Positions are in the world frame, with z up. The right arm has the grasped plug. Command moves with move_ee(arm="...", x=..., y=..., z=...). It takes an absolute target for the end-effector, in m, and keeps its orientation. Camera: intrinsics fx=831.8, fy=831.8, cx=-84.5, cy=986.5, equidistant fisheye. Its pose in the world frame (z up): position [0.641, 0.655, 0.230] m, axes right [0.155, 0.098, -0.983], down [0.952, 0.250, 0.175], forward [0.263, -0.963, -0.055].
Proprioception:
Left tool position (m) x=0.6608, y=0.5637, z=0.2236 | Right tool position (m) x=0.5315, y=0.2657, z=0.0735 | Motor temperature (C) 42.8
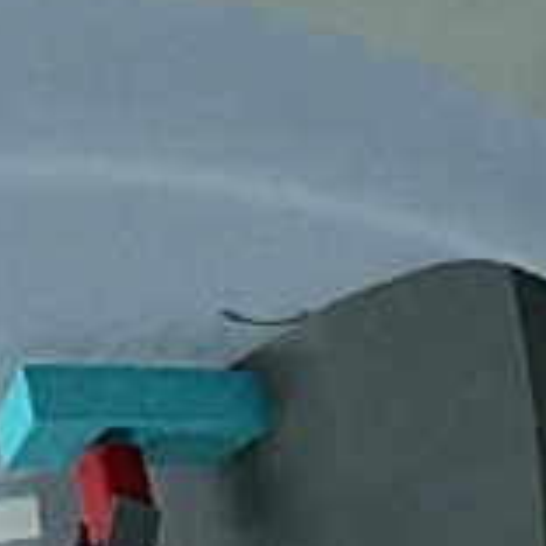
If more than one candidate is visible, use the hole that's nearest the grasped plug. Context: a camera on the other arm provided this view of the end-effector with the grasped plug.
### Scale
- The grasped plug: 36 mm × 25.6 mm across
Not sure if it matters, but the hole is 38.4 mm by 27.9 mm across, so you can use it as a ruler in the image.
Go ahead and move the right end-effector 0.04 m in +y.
move_ee(arm="right", x=0.5315, y=0.3057, z=0.0735)

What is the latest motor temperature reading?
42.8 C
